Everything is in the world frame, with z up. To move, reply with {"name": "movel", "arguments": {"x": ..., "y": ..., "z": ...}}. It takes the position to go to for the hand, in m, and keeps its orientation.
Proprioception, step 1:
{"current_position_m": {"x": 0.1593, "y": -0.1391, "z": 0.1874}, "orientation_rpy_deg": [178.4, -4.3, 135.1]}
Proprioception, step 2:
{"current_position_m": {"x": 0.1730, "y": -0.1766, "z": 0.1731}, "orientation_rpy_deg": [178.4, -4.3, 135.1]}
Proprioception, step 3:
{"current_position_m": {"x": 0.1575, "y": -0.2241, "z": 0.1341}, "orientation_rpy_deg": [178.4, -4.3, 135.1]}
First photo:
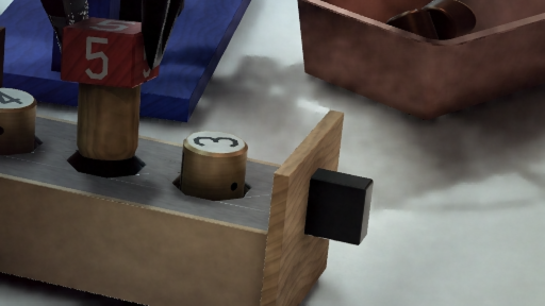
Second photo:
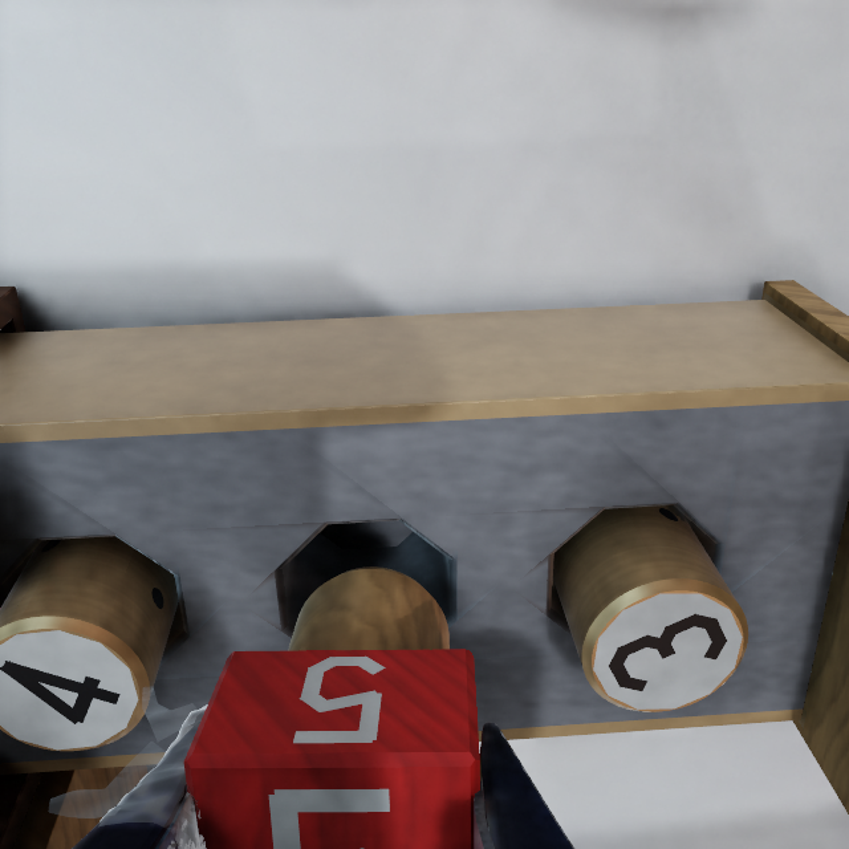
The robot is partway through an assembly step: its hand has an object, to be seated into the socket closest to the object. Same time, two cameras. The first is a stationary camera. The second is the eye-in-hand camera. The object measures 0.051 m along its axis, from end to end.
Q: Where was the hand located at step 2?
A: {"x": 0.1730, "y": -0.1766, "z": 0.1731}
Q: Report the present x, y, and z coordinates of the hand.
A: {"x": 0.1575, "y": -0.2241, "z": 0.1341}
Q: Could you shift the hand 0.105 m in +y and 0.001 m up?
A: {"name": "movel", "arguments": {"x": 0.1575, "y": -0.1191, "z": 0.1351}}
